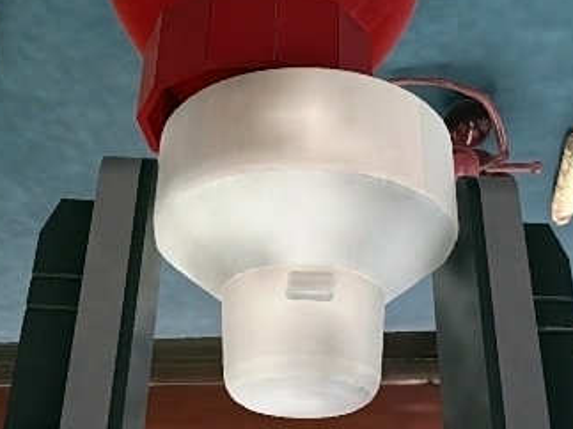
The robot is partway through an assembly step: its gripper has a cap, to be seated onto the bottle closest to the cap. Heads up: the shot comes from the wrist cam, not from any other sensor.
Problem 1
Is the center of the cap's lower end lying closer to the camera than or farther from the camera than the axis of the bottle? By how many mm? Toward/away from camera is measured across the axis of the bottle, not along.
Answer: 2.6 mm closer
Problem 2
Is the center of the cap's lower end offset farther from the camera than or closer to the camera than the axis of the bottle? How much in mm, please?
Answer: 2.6 mm closer
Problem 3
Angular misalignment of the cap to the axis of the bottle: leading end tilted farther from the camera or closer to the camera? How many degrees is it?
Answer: 1° farther
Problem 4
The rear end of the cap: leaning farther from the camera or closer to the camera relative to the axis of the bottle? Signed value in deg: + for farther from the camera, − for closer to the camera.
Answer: -1
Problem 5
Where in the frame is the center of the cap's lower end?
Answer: (305, 153)
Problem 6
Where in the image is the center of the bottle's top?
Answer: (256, 131)
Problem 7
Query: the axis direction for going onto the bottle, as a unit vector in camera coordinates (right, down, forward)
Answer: [0.02, -0.89, 0.46]
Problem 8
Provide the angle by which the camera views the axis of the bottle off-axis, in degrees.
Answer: 58
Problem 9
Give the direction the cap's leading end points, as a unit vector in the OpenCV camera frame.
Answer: [0.02, -0.88, 0.47]
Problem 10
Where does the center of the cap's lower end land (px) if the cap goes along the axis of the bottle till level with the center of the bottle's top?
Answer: (305, 123)
